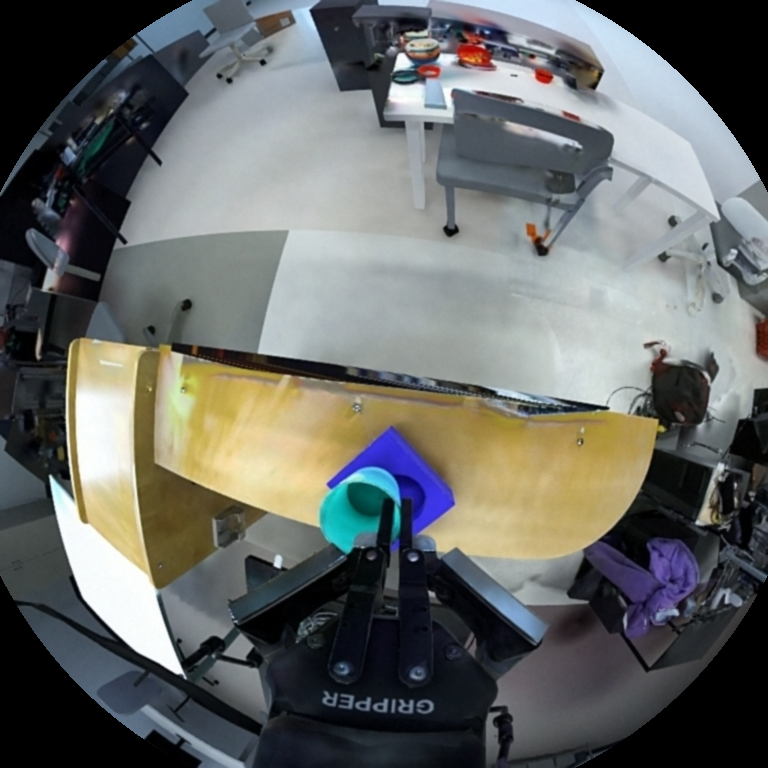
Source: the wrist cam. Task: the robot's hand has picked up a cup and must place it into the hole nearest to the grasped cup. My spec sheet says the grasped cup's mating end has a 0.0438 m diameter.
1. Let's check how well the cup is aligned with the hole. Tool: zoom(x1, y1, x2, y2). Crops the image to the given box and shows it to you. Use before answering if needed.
zoom(290, 420, 440, 570)
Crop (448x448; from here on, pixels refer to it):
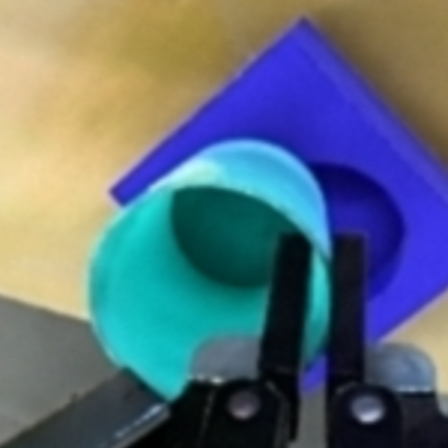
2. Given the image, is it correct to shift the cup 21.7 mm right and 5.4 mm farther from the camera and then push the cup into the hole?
No. Swing the cup's rear end 7° farther from the camera, pivoting on its leading end. Then make that move, and slide it straight in.
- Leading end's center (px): (246, 215)
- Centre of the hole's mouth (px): (322, 240)
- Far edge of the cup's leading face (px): (219, 284)
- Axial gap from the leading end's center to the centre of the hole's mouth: 15.9 mm
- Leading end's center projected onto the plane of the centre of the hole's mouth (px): (256, 196)
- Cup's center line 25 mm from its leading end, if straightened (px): (226, 251)
